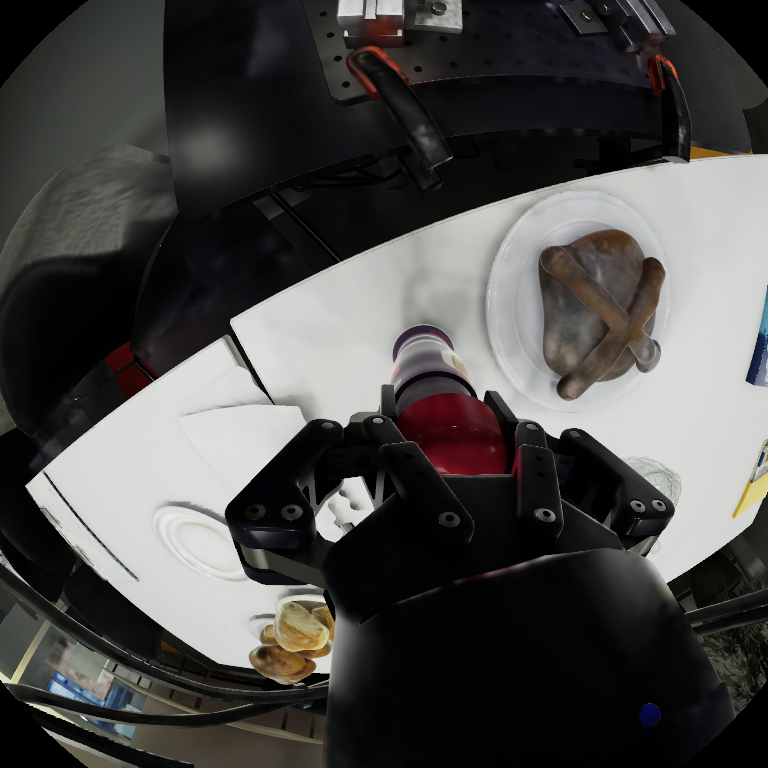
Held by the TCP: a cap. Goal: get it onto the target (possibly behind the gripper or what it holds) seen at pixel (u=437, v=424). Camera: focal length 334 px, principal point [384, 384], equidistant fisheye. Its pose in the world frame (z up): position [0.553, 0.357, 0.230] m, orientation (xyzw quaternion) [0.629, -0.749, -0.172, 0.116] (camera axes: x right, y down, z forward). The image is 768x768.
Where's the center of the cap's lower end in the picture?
[444, 438]

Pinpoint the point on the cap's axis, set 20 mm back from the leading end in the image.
[450, 469]

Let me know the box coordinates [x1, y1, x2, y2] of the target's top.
[395, 386, 478, 457]

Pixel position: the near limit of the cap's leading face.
[435, 393]

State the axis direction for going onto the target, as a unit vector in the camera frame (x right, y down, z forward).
[0.04, -0.40, 0.91]

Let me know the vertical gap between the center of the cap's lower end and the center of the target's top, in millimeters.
14 mm

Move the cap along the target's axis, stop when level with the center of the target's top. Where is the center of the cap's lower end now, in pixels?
[441, 422]

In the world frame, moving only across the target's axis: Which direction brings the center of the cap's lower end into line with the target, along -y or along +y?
+y

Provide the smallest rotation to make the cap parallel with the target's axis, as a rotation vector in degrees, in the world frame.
[0, 8, 0]

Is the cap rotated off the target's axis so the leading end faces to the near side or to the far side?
near side
